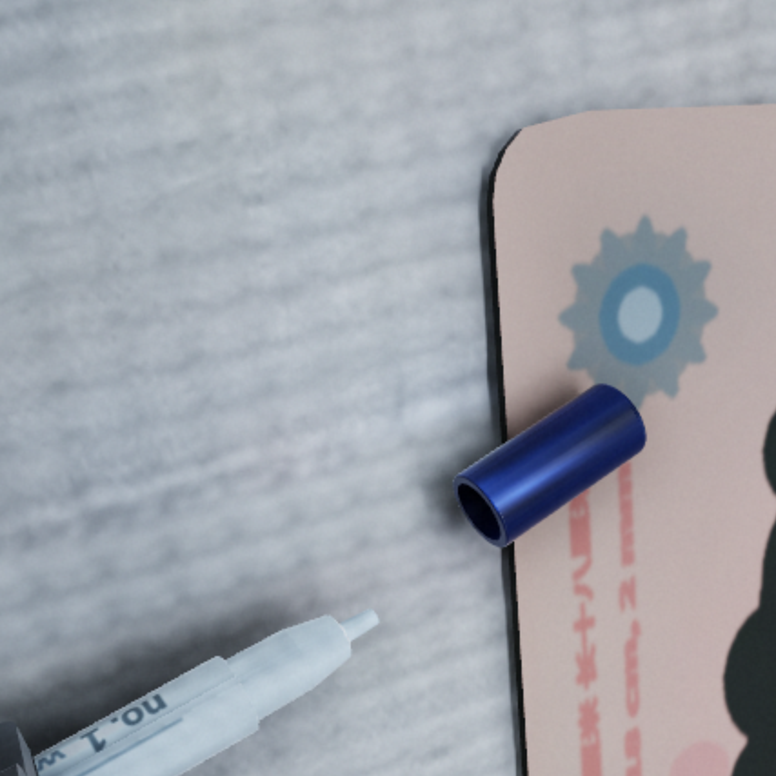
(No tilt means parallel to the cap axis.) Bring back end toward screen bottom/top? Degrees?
Toward screen bottom, 5°
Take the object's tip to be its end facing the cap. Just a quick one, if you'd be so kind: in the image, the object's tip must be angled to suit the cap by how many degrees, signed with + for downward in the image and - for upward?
-5°
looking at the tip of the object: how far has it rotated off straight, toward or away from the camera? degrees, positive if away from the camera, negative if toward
+4°
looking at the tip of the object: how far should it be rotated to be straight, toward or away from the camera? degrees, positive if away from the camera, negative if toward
-4°
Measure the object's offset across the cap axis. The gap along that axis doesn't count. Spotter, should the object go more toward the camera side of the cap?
No
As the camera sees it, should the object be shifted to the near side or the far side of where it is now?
the far side
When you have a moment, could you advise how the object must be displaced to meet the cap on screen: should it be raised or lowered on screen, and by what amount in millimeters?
Raised, 5 mm
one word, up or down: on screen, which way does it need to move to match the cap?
up
